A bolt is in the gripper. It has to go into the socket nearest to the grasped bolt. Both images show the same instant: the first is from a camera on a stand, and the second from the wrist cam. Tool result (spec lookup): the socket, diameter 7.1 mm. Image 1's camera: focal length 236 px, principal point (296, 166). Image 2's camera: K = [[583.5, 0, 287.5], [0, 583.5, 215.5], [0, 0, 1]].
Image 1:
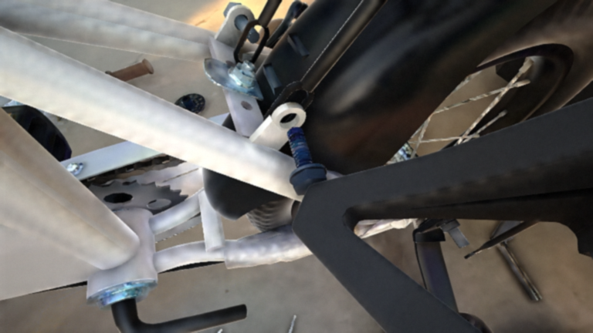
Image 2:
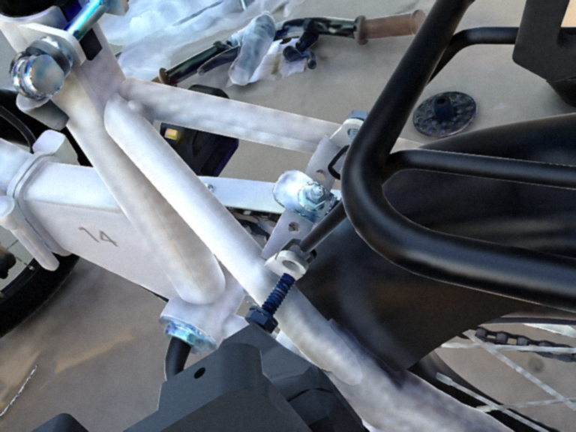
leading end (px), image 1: (294, 132)
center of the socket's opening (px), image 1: (289, 121)
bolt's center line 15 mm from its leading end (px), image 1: (305, 168)
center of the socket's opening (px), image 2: (290, 265)
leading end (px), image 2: (289, 277)
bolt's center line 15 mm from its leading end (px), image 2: (267, 310)
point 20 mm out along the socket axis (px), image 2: (267, 311)
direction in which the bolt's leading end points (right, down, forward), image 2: [0.53, -0.75, 0.40]
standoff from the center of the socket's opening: 3.7 mm
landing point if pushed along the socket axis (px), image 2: (293, 269)
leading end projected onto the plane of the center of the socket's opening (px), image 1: (291, 125)
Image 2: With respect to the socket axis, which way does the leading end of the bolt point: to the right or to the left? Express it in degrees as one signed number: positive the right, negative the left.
7
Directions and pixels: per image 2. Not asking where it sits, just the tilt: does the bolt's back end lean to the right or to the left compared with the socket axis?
left
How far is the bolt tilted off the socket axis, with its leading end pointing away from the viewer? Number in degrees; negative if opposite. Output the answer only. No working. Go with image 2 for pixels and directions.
-5
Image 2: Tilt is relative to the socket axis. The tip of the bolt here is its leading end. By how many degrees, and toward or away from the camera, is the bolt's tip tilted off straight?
5 degrees, toward the camera.
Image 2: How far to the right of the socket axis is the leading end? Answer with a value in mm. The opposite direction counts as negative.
1.5
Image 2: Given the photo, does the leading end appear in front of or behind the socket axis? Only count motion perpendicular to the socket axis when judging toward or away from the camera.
behind
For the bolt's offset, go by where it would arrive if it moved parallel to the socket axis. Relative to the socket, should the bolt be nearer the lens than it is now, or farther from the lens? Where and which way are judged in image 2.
Nearer
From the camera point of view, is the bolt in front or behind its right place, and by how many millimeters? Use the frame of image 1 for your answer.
Behind, 2.2 mm
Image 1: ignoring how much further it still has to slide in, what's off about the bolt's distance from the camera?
it's too far
